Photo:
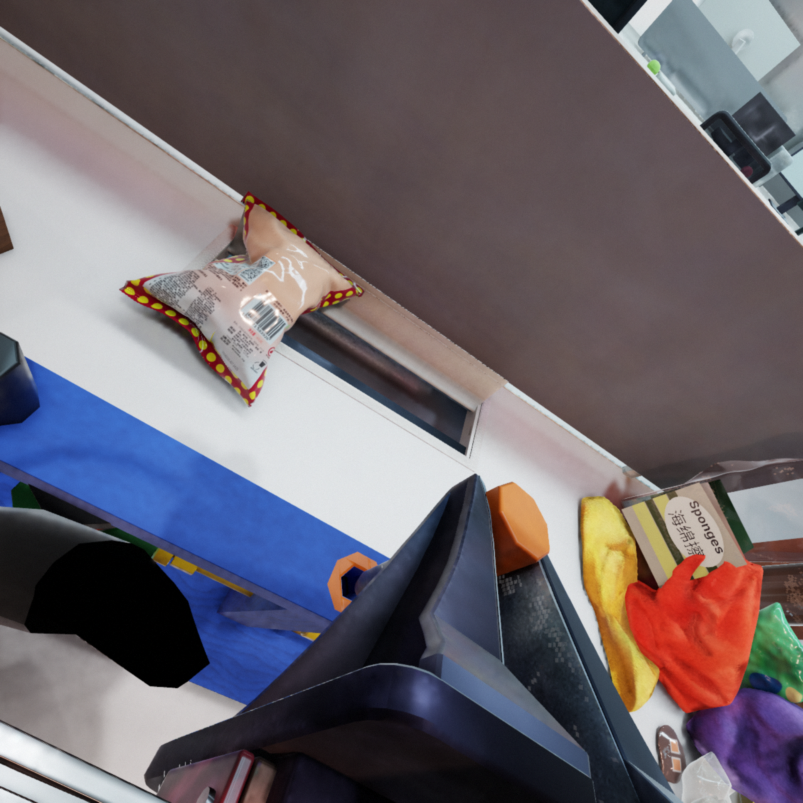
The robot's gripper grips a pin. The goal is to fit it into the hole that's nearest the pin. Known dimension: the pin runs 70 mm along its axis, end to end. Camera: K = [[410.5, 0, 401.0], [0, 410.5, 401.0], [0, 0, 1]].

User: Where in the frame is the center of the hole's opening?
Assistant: (356, 584)
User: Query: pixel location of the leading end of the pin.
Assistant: (361, 589)
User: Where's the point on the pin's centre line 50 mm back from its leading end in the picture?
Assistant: (468, 543)
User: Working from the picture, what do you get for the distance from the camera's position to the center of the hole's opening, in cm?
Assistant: 17.4 cm
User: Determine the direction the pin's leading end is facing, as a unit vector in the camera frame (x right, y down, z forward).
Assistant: [-0.66, 0.51, 0.55]
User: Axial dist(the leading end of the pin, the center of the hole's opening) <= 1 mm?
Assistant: no
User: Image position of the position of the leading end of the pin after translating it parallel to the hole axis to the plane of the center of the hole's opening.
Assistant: (345, 591)
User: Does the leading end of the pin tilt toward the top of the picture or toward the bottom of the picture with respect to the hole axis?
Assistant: down
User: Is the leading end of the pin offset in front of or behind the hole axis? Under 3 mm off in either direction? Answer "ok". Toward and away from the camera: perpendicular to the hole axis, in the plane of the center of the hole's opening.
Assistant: in front
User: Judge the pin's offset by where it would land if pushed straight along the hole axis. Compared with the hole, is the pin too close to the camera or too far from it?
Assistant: Too close
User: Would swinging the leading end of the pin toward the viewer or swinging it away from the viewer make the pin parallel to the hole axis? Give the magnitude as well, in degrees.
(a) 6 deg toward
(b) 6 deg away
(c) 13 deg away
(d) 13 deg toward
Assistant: c
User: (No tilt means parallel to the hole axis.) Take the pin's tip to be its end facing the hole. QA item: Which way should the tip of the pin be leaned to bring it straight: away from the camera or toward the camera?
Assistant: The tip should be leaned 13° away from the camera.
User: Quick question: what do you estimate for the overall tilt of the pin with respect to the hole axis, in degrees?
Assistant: 17 deg
